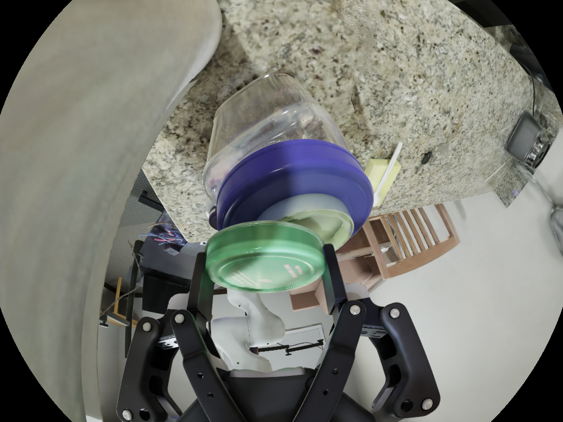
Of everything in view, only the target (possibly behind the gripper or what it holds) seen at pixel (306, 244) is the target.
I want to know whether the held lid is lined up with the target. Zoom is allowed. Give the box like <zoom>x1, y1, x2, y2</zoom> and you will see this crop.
<zoom>130, 70, 470, 410</zoom>
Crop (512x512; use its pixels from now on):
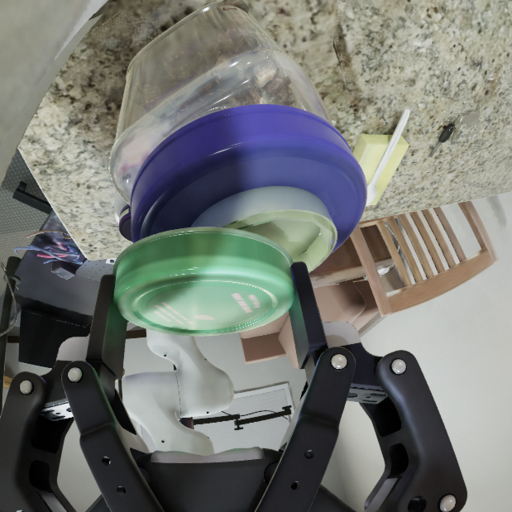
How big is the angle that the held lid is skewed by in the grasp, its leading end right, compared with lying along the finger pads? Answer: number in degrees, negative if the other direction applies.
0
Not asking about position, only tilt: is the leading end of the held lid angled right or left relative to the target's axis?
right
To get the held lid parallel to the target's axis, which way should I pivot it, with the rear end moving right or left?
right
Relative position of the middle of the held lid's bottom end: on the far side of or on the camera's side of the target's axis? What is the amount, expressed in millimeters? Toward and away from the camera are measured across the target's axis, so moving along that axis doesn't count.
camera's side, 8.2 mm
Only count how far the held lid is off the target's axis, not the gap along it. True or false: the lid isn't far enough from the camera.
True
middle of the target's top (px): (265, 262)
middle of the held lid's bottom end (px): (203, 278)
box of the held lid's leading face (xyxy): [113, 225, 293, 310]
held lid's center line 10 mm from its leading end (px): (204, 301)
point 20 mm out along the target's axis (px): (277, 303)
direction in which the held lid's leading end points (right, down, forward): [-0.07, -0.78, 0.62]
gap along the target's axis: 5.8 mm
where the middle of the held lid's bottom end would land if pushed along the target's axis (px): (201, 266)
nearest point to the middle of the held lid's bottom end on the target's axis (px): (269, 273)
